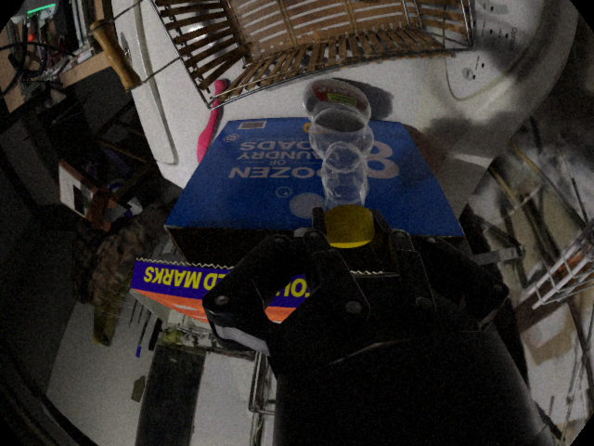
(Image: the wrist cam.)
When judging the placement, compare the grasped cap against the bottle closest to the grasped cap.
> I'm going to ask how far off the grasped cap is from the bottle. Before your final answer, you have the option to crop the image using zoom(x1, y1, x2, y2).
zoom(300, 150, 400, 250)
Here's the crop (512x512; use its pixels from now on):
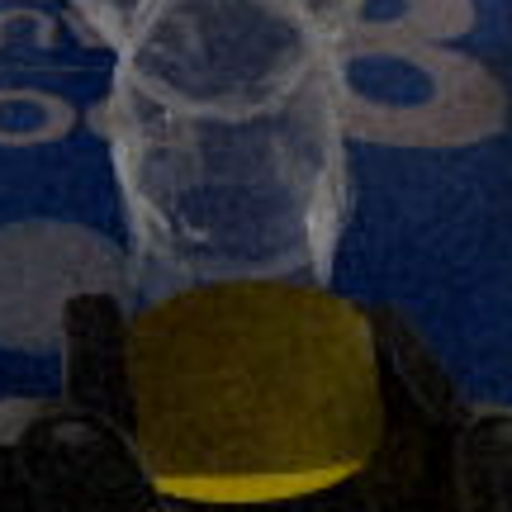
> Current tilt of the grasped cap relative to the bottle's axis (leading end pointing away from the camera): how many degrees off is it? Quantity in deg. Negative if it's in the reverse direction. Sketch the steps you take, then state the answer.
If it were straight, the grasped cap would be seen about 46° from end-on
It's seen about 60° from end-on
Its tail end leans 60 - 46 = 14° away from the camera, so its leading end points toward the camera
So: -14
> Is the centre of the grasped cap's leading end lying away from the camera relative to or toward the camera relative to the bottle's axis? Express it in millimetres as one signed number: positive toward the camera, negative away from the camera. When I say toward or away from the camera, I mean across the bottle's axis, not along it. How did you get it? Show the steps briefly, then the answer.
Leading end at x=240, y=348, bottle at x=233, y=256
Gap along the axis ≈ 15.0 mm
Pushed straight on, it lands at x=234, y=272
Its miss has a component of 15.7 px away from the camera
Scale that way ≈ 5.24 px/mm
Offset = 15.7 / 5.24 = 3.0 mm
So: -3.0
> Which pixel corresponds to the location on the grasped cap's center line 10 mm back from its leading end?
x=247, y=415
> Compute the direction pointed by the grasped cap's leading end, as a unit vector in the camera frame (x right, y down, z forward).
[0.01, -0.87, 0.49]
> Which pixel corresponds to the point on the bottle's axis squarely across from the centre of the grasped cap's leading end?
x=240, y=333
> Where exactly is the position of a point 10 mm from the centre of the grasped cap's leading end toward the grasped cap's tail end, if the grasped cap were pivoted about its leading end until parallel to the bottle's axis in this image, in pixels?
x=245, y=405
